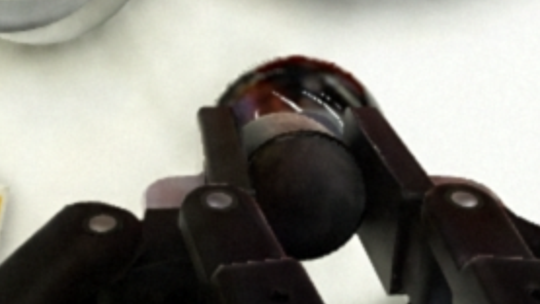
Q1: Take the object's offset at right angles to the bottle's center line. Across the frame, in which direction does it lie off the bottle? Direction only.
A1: left
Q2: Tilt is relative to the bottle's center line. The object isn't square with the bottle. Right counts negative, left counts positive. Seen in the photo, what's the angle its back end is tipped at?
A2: -9°
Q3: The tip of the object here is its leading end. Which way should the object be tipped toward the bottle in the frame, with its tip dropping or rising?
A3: dropping
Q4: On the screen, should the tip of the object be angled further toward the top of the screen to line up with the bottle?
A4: No
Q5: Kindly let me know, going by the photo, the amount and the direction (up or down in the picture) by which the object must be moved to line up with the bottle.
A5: Up, 2.3 mm
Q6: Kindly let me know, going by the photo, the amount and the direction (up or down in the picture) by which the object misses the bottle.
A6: Down, 2.3 mm
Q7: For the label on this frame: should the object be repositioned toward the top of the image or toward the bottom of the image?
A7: Top
